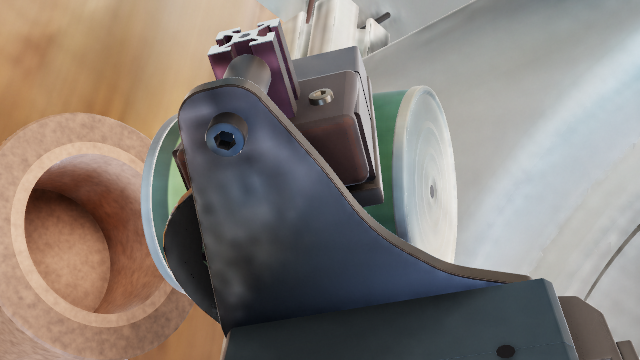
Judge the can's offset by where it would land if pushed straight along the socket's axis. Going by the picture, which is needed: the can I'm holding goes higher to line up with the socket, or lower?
higher

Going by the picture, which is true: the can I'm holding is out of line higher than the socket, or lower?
lower

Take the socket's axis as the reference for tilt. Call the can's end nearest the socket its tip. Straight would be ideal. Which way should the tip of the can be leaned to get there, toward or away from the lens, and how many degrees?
Away from the lens, 14°

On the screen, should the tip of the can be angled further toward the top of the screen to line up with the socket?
No
